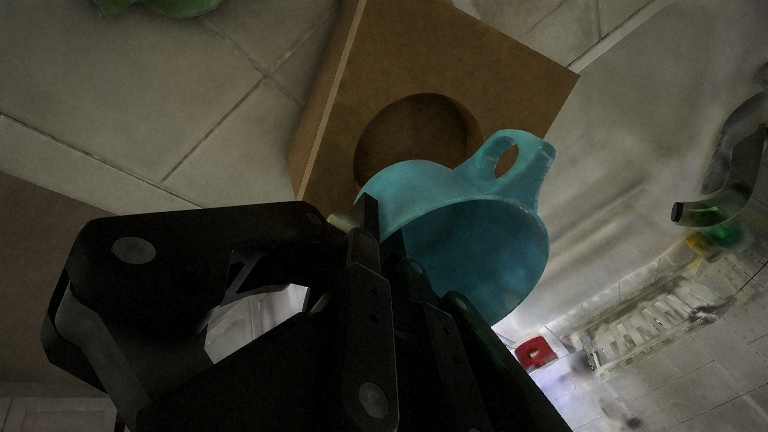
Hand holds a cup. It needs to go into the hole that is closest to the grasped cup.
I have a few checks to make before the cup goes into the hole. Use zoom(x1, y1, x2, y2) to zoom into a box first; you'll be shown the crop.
zoom(220, 0, 510, 290)
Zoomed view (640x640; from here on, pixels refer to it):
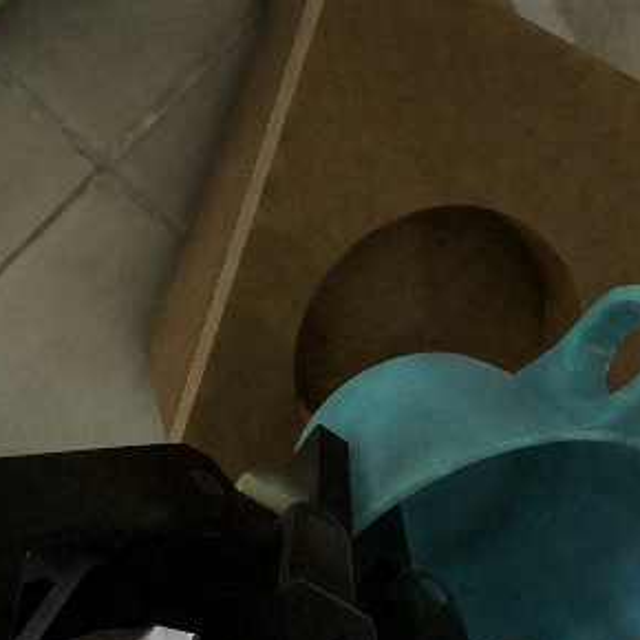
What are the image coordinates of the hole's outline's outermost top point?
[451, 204]
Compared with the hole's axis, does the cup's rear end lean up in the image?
No
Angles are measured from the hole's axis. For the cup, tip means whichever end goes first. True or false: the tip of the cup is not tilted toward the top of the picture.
False
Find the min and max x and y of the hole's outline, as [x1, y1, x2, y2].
[293, 205, 583, 494]
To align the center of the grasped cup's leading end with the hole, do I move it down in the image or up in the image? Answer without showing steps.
Up
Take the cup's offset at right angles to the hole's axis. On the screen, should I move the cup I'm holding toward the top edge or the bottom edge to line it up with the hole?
top
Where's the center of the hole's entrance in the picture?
[442, 363]
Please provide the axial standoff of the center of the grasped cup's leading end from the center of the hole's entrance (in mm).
9 mm
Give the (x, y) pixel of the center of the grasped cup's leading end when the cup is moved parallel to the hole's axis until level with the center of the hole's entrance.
[404, 446]
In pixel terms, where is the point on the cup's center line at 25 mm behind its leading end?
[443, 519]
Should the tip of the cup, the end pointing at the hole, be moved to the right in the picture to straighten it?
Yes
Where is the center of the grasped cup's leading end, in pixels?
[412, 460]
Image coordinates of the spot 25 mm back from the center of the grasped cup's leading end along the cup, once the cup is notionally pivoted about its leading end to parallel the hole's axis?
[438, 507]
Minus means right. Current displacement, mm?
10 mm
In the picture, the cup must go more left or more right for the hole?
More right
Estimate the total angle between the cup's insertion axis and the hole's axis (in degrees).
9°
